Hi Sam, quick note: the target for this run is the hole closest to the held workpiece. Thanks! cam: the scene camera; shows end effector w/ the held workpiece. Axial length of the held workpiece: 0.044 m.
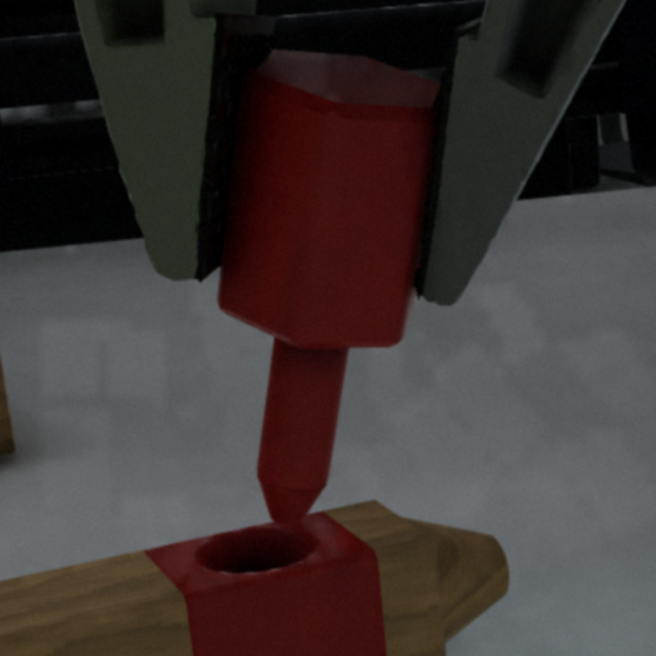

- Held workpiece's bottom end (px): (286, 519)
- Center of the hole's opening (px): (256, 550)
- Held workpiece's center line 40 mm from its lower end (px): (343, 123)
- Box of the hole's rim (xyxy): [200, 530, 312, 570]
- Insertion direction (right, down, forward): [0.06, 0.94, 0.33]
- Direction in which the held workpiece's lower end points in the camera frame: [-0.19, 0.87, 0.46]
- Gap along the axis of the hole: 5.0 mm
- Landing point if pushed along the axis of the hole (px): (291, 567)
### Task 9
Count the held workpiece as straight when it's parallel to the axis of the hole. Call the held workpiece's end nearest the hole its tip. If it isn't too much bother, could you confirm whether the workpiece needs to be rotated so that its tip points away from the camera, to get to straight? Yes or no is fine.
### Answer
No
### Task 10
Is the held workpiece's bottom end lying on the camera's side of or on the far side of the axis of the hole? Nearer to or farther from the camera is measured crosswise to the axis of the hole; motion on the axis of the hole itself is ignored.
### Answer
Camera's side
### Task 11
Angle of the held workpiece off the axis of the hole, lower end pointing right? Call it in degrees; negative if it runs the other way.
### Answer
-12
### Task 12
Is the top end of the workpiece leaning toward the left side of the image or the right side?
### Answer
Right side
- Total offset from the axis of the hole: 7.0 mm
